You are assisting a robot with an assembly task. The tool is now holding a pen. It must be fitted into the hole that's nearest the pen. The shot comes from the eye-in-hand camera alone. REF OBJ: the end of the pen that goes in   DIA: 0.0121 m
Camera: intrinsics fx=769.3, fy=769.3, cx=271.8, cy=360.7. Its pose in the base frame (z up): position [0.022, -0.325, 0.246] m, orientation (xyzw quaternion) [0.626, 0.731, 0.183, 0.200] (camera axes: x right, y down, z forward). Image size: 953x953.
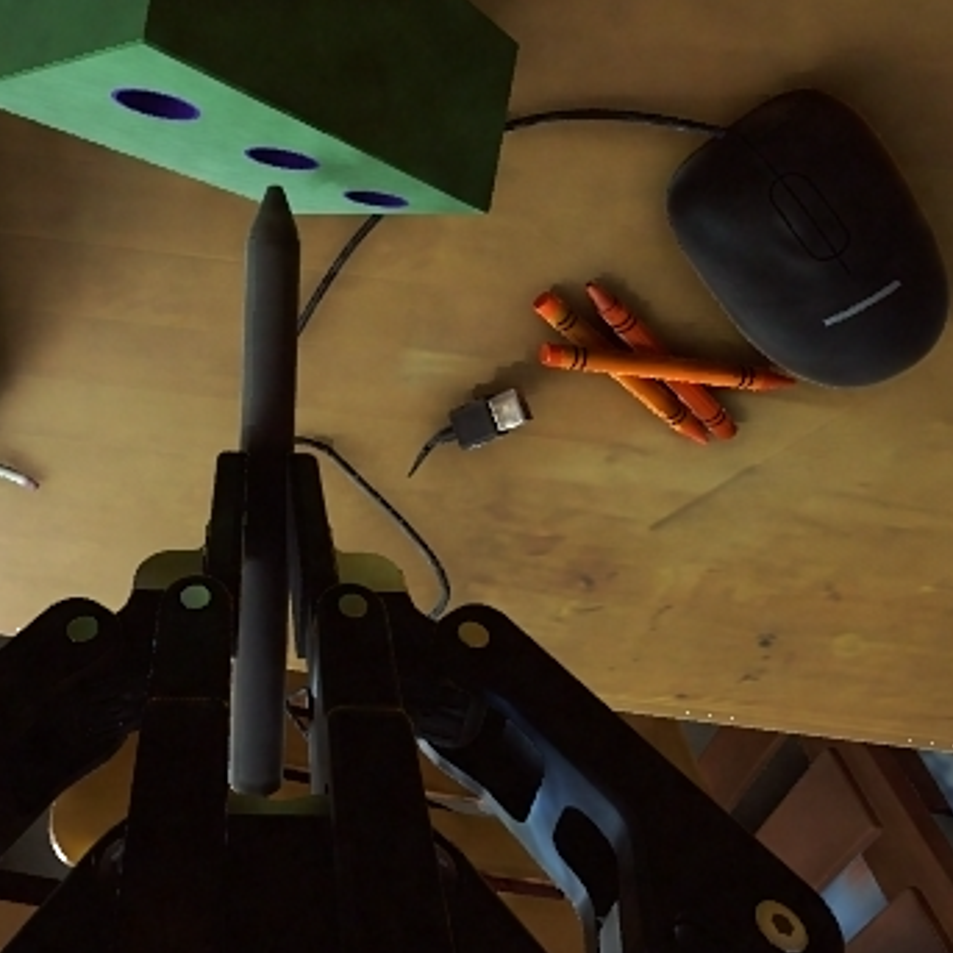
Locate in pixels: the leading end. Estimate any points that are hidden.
x=275, y=184
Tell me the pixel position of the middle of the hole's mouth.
x=282, y=159
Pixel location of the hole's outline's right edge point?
x=316, y=165
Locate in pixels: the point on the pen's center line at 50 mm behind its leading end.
x=268, y=411
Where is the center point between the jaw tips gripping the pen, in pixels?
x=266, y=486
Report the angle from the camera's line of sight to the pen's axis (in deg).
78°
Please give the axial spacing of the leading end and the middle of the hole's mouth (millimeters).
6 mm
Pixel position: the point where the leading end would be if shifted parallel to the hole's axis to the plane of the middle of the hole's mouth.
x=279, y=159
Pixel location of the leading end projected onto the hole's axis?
x=277, y=184
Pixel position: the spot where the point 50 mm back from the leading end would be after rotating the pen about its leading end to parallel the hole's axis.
x=237, y=407
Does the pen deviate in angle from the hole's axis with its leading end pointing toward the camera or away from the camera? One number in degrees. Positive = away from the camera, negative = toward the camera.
1
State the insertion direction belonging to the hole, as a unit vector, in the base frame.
[-0.86, 0.02, -0.51]
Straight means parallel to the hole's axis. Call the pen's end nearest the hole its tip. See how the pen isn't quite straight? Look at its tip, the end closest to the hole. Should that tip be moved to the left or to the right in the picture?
Right
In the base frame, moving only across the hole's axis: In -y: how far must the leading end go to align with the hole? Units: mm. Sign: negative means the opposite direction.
-1
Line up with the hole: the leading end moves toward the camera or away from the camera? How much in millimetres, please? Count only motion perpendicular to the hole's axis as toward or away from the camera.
Unclear from this view: probably between 7 mm toward and 4 mm away. I'd look again from closer, or from another side.
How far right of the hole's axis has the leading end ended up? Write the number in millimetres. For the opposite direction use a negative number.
-1
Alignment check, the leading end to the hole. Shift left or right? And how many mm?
Right, 1 mm
